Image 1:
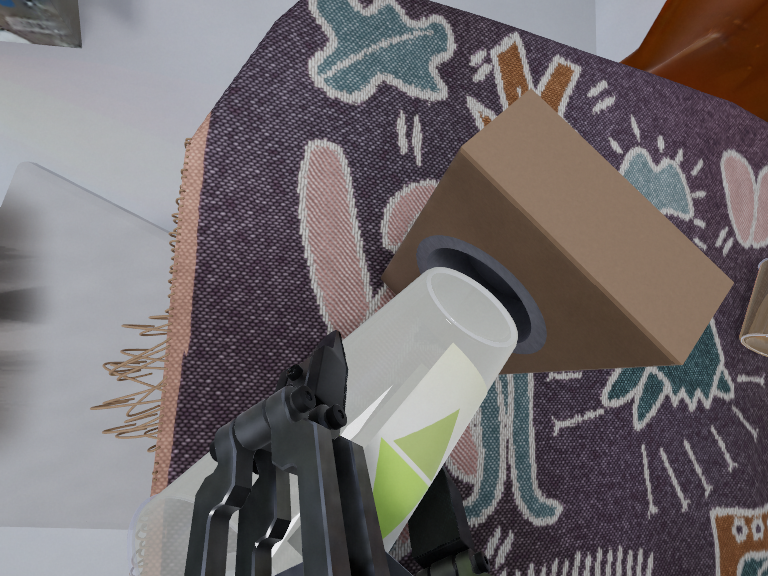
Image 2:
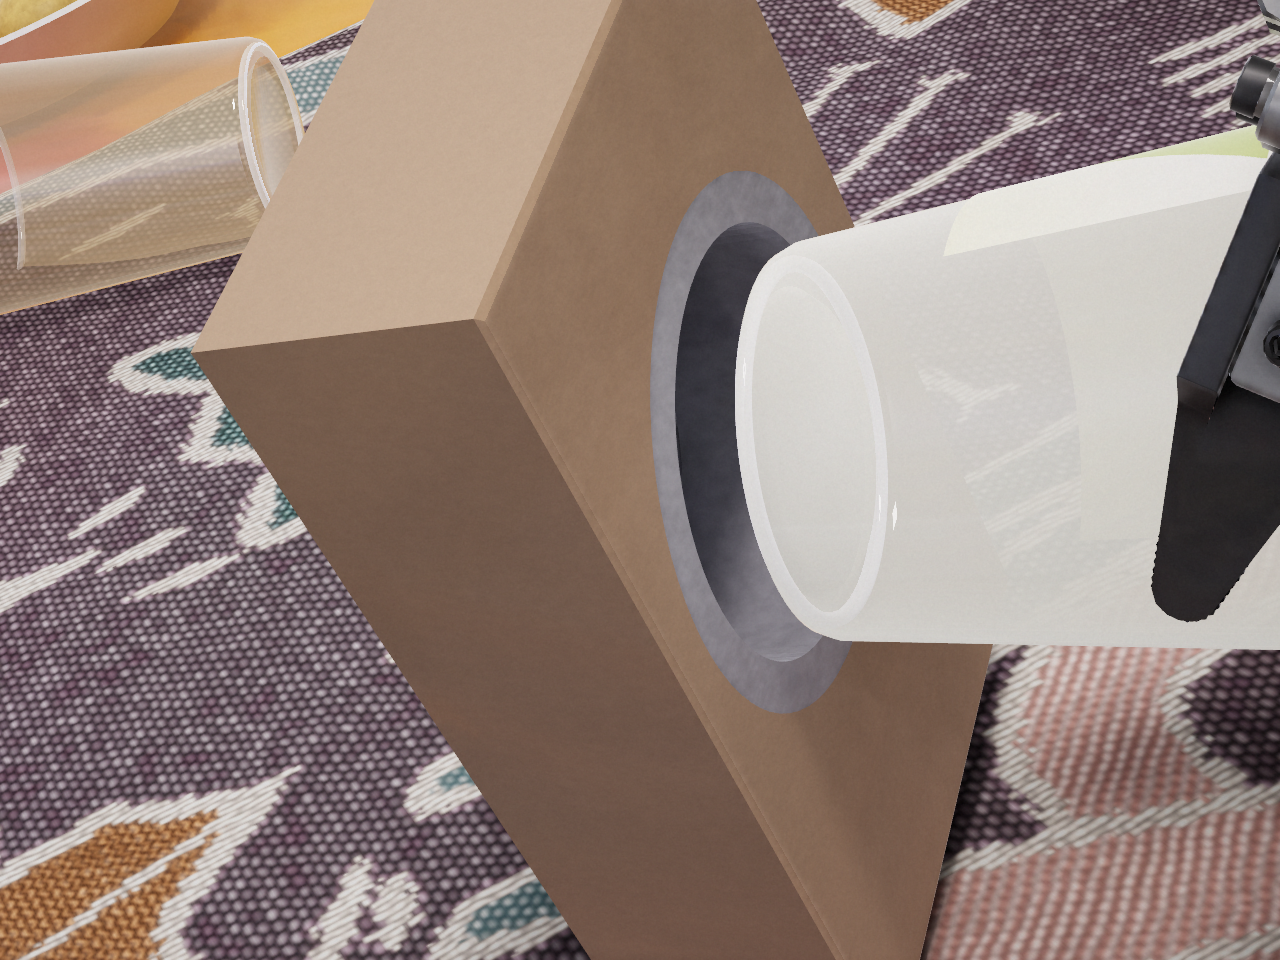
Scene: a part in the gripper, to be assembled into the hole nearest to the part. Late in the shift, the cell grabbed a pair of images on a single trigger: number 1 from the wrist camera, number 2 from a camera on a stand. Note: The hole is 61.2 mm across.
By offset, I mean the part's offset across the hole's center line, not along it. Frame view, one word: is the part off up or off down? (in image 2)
down
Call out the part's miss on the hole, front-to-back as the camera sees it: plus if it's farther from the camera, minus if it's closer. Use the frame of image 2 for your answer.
+2.6 mm
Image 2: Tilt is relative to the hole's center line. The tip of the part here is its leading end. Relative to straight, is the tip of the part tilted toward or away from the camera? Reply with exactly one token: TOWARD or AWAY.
TOWARD
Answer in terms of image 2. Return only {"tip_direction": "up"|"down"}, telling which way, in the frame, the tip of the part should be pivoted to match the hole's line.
{"tip_direction": "up"}
